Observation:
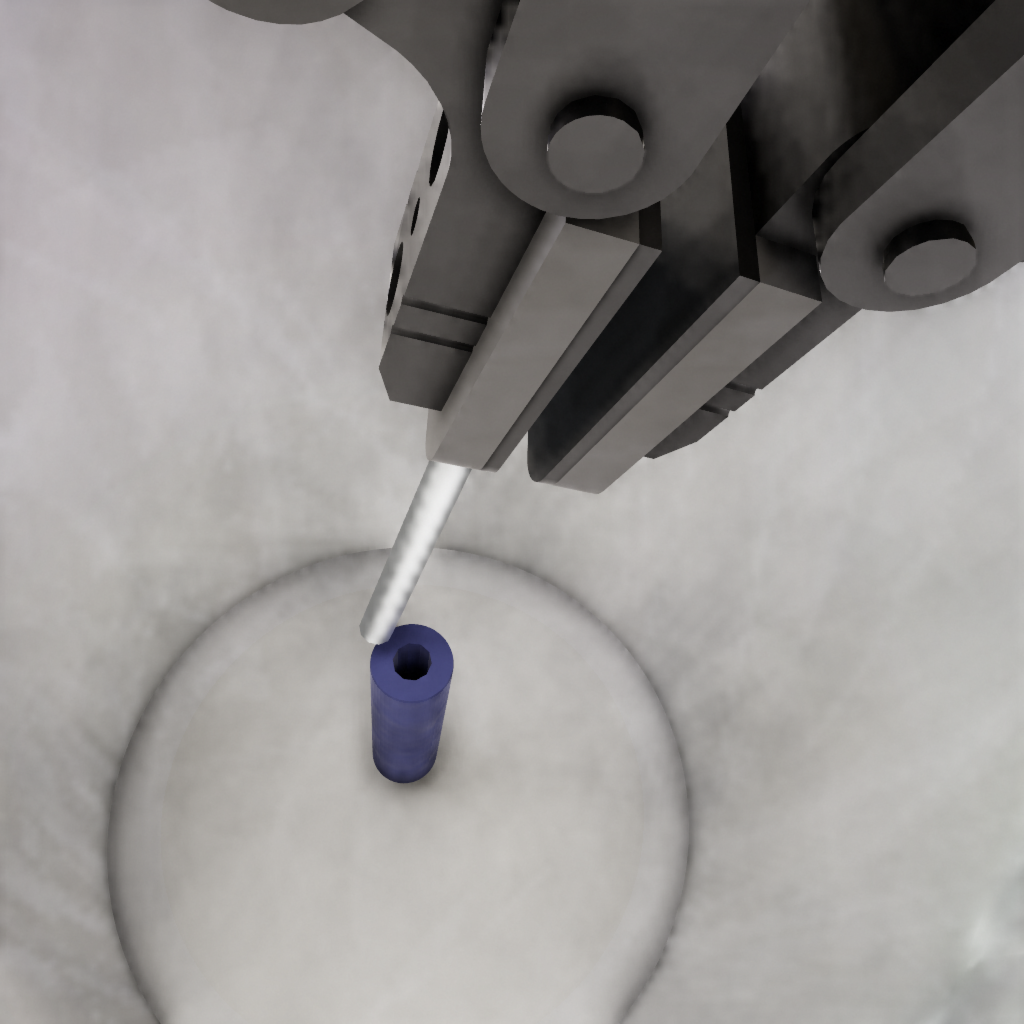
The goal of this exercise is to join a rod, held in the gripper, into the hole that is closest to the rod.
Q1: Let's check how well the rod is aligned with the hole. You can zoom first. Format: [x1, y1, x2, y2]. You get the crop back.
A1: [260, 510, 480, 730]
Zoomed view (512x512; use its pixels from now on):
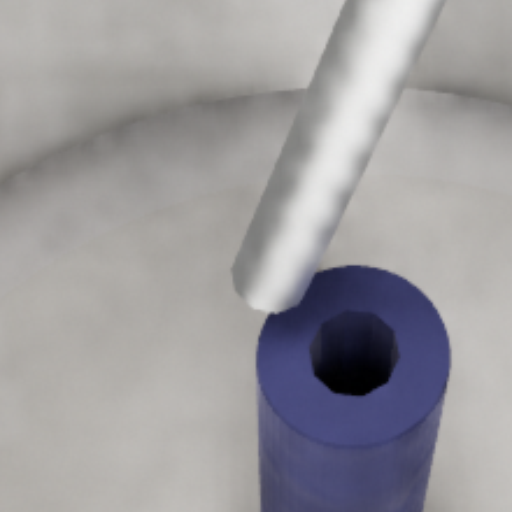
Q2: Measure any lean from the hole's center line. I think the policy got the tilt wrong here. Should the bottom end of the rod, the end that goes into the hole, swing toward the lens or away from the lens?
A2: away
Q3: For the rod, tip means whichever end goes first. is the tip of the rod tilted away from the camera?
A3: no
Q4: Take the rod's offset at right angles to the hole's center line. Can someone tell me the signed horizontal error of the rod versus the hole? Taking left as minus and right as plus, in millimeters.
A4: -6.3 mm
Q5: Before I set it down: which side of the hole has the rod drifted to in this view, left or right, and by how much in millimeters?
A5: Left, 6.3 millimeters
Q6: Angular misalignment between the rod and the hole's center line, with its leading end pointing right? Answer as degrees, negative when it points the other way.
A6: -14
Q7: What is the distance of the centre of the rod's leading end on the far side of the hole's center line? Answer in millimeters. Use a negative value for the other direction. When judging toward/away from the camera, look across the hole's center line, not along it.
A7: 4.5
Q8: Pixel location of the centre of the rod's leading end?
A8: (270, 277)
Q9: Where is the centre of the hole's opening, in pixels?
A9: (354, 352)
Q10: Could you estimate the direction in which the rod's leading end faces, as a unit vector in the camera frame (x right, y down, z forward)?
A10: [-0.35, 0.63, 0.69]
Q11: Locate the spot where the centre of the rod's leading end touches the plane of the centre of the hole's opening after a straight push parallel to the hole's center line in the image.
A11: (270, 294)
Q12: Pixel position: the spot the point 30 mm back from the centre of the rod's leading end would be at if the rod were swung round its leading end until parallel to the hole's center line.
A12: (267, 68)
